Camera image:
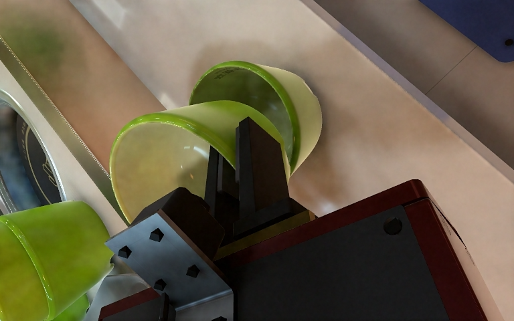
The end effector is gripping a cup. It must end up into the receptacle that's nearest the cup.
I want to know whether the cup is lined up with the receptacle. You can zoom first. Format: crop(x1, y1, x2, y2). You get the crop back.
crop(160, 0, 460, 300)
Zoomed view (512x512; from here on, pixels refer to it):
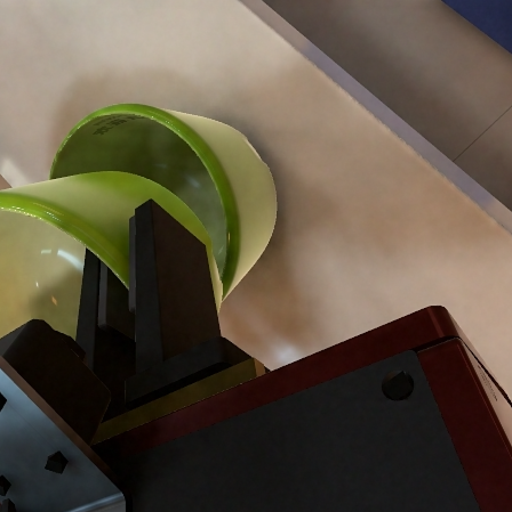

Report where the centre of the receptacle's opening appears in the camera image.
[128, 228]

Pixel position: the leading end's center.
[127, 269]

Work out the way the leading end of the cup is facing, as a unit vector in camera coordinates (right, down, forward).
[0.42, -0.42, 0.81]

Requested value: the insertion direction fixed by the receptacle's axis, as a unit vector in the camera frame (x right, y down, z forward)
[0.56, -0.28, 0.78]

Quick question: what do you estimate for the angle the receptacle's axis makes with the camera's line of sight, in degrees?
40

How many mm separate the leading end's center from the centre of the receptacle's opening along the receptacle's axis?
13.1 mm

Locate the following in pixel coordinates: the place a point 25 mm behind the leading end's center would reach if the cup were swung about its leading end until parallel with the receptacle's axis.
[90, 286]

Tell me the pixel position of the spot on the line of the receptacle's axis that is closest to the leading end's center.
[110, 234]

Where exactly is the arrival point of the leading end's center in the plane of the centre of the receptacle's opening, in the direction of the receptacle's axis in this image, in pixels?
[145, 261]

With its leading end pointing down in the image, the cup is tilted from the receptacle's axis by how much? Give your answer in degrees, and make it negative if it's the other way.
-10

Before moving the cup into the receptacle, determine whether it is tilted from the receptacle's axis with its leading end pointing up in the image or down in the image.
up

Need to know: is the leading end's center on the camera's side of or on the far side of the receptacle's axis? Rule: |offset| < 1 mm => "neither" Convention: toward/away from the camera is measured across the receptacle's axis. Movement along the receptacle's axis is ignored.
camera's side

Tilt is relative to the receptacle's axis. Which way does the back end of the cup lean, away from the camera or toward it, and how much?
Toward the camera, 5 degrees.

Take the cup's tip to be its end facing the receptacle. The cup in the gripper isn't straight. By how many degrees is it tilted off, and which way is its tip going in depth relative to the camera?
5°, tip away from the camera
